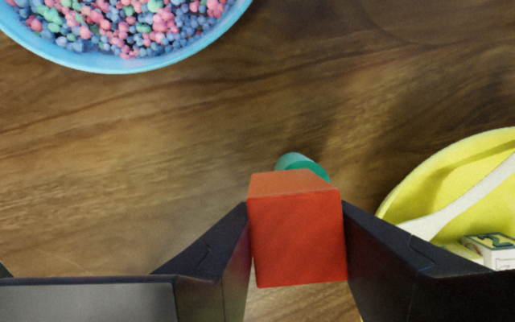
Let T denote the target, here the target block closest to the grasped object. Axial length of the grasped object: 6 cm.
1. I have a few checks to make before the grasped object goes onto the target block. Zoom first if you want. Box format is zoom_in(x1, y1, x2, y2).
zoom_in(220, 130, 370, 280)
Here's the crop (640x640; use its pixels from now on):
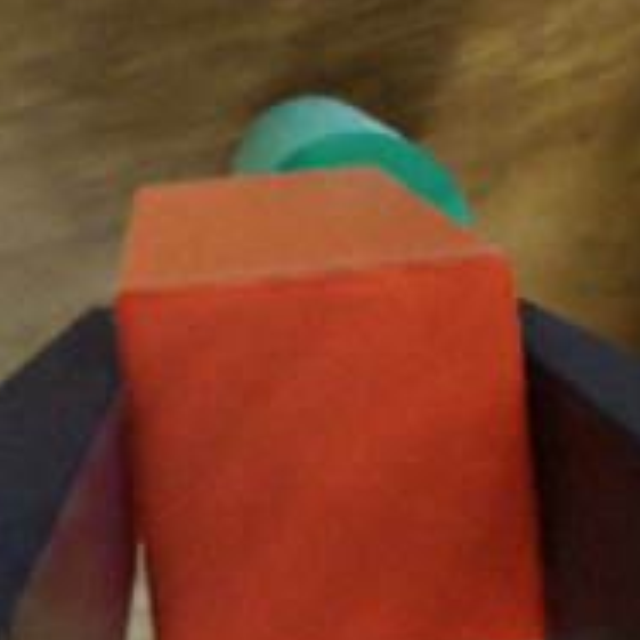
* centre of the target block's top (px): [359, 238]
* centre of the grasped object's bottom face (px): [270, 294]
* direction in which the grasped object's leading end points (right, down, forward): [0.01, -0.08, 1.00]
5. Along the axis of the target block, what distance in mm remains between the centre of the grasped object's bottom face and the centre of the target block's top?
Unclear when looking along the axis: probably 7 to 25 mm. A look from the side would settle it.
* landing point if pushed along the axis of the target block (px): [262, 273]
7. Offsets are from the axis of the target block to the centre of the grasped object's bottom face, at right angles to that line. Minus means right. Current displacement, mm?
12.5 mm
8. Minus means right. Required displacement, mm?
-12.5 mm
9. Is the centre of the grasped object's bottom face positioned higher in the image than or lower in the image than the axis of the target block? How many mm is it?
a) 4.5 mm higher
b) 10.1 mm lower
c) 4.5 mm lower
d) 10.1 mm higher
c
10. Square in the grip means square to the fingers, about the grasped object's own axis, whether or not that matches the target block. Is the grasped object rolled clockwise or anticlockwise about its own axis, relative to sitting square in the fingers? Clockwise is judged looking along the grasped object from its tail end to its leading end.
anticlockwise
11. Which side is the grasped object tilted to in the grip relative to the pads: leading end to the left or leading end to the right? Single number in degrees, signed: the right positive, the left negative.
0.0
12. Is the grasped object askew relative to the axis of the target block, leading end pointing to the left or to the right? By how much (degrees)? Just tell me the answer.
right, 0.2°
